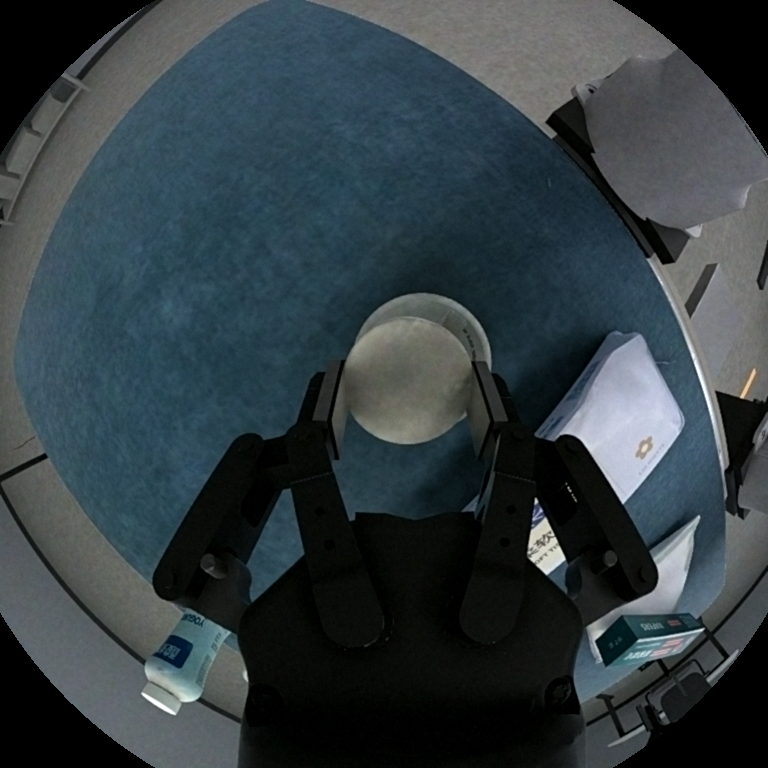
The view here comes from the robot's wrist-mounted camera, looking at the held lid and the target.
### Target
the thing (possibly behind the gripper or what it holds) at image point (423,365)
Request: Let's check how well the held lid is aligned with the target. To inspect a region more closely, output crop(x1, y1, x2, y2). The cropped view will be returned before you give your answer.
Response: crop(270, 240, 560, 530)
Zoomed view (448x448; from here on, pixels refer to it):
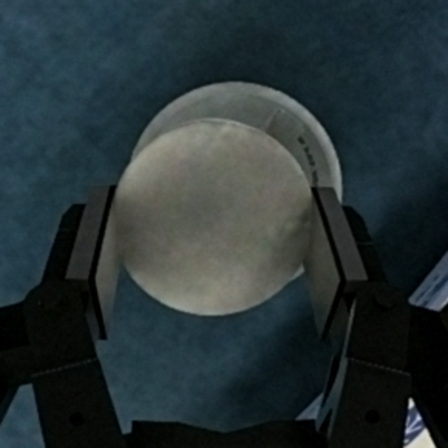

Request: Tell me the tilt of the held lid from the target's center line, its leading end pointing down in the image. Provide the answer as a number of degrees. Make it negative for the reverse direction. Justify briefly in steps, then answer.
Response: Leading end at x=211, y=206
10 mm back along its center line: x=212, y=215
If it were straight, that would be at x=212, y=211
The difference has a component of 4.0 px down in the image
At about 3.52 px/mm, that's 4.0 / 3.52 = 1.1 mm
Its back end leans asin(1.1 / 10) = 6° that way, so its leading end points up in the image
Final answer: -6

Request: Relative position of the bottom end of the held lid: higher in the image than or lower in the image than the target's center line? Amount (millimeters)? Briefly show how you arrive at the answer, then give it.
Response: Leading end at x=211, y=206, target at x=236, y=193
Gap along the axis ≈ 14.8 mm
Pushed straight in, it lands at x=209, y=199
Its miss has a component of 6.6 px down in the image
Scale that way ≈ 2.99 px/mm
Offset = 6.6 / 2.99 = 2.2 mm
Final answer: Lower, 2.2 mm

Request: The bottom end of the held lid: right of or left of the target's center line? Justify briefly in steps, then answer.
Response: Leading end at x=211, y=206, target at x=236, y=193
Gap along the axis ≈ 14.8 mm
Pushed straight in, it lands at x=209, y=199
Its miss has a component of 26.6 px left
Scale that way ≈ 3.01 px/mm
Offset = 26.6 / 3.01 = 8.8 mm
Final answer: Left

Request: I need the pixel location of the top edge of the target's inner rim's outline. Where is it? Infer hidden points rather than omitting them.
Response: x=237, y=90

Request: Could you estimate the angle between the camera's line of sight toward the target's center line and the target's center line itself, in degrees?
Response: 8°

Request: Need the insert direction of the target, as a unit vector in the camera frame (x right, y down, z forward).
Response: [0.04, -0.18, 0.98]

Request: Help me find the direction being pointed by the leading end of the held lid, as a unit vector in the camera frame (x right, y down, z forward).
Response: [0.03, -0.29, 0.96]

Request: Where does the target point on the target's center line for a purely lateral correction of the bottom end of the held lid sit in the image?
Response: x=240, y=199

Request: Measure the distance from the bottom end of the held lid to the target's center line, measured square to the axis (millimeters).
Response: 9.1 mm
